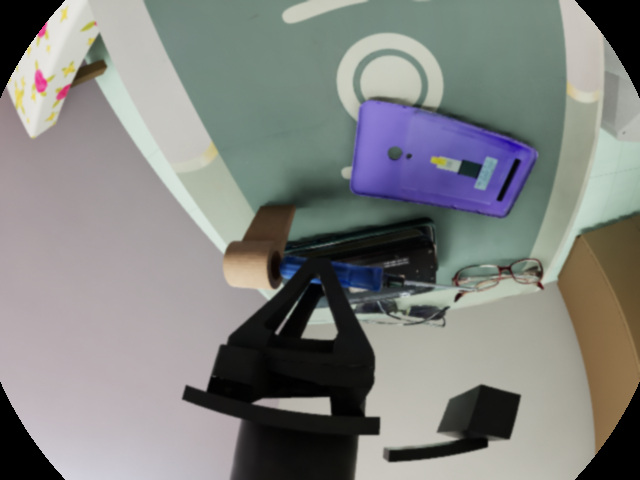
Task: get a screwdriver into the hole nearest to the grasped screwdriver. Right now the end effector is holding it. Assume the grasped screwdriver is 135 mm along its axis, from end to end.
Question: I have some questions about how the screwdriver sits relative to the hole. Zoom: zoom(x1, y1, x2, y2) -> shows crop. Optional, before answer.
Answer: zoom(250, 200, 360, 310)
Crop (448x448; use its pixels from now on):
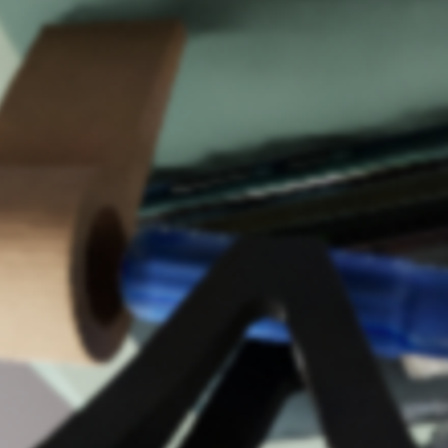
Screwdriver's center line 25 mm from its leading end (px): (268, 289)
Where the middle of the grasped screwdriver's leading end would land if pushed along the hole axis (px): (117, 267)
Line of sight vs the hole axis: 69 degrees
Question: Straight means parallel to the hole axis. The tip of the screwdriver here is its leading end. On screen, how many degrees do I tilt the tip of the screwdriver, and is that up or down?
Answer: 6°, down
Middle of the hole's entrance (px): (107, 266)
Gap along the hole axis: 2.7 mm
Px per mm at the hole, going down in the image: 5.9
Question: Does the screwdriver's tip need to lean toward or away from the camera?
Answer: It needs to lean toward the camera.
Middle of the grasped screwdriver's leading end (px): (131, 268)
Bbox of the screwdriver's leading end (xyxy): [112, 227, 149, 309]
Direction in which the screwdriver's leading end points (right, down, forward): [-0.95, -0.10, 0.28]
